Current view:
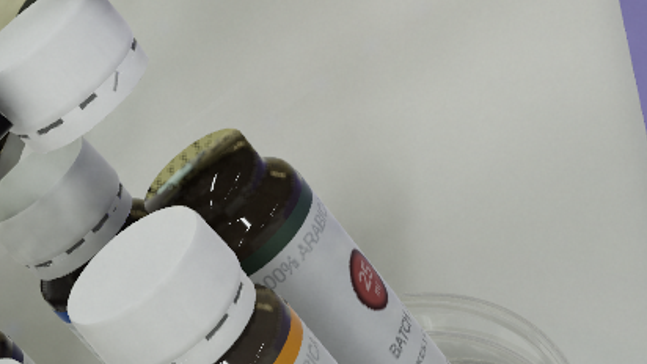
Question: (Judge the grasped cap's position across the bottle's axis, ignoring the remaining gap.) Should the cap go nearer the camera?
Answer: No
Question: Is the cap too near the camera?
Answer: Yes
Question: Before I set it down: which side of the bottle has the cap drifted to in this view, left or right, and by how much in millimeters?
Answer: Left, 5 millimeters
